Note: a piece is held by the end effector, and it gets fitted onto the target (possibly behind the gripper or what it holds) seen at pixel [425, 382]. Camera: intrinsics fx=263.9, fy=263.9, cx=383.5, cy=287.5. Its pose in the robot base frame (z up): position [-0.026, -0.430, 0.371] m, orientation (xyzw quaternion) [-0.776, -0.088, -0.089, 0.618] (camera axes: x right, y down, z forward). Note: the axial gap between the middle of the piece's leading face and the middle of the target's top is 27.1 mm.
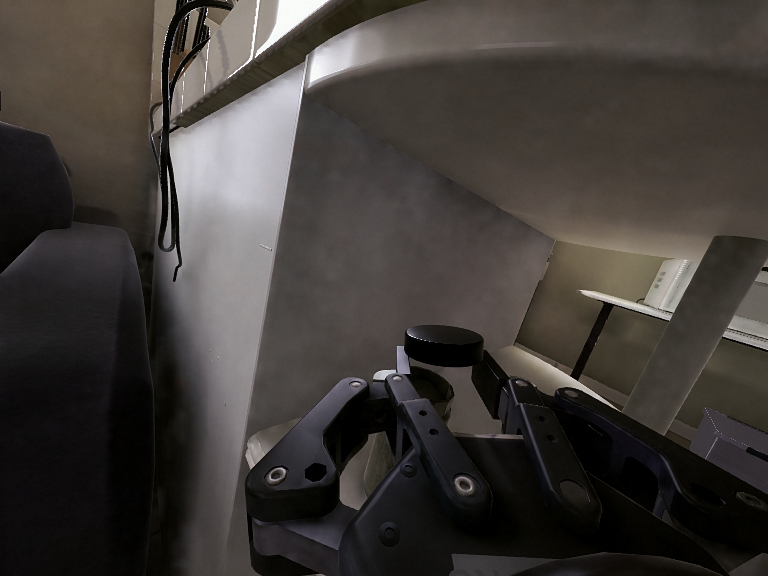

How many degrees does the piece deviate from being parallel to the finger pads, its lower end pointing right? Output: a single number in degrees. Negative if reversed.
0
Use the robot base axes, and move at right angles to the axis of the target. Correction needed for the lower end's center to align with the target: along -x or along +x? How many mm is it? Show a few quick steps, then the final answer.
Move right ≈ -4.2 mm, along [0.95, -0.30, 0.00]
Move to the far side ≈ 9.0 mm, along [0.30, 0.95, 0.00]
x: -4.2 × 0.95 + 9.0 × 0.3 = -1.3 mm
=> -x, 1.3 mm
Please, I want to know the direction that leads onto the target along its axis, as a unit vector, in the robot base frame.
[0.00, 0.00, -1.00]
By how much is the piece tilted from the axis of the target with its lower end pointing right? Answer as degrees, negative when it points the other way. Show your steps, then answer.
Lower end at (442, 352)
10 mm back along its center line: (443, 336)
If it were straight, that would be at (447, 337)
The difference has a component of 4.4 px left
At about 1.77 px/mm, that's 4.4 / 1.77 = 2.5 mm
Its top leans asin(2.5 / 10) = 14° that way, so its lower end points right
=> 14
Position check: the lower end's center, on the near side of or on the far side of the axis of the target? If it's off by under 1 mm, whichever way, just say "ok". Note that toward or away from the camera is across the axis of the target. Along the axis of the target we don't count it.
near side
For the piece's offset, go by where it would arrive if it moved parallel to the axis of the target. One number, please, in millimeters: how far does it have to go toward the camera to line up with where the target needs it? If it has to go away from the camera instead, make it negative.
-9.0 mm
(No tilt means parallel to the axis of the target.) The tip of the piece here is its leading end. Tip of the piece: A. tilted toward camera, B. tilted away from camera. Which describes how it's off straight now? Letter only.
A
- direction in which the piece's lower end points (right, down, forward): [-0.04, 1.00, 0.09]
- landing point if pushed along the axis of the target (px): (429, 392)
